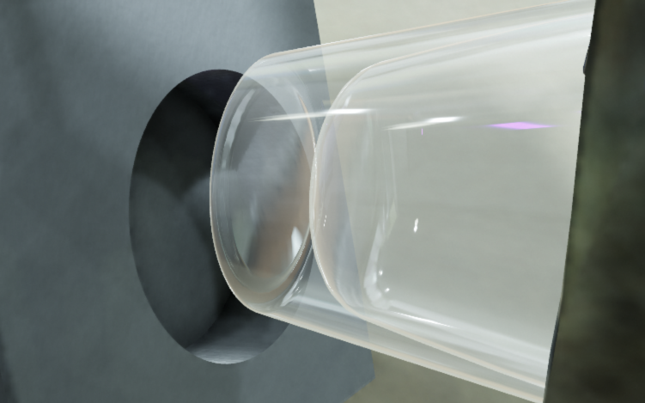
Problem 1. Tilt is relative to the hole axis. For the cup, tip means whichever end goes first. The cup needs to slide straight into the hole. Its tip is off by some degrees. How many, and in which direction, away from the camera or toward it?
10 degrees, toward the camera.

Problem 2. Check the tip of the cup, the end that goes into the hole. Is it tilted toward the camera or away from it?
Toward the camera

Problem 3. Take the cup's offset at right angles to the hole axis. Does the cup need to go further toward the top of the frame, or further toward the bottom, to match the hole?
Further toward the bottom

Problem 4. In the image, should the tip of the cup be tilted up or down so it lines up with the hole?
down

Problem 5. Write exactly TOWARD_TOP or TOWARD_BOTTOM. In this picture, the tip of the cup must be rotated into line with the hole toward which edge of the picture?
TOWARD_BOTTOM

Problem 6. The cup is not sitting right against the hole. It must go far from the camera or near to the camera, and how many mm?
Near to the camera, by 1.4 mm.

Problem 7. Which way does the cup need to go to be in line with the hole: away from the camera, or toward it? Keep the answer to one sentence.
It needs to go toward the camera.
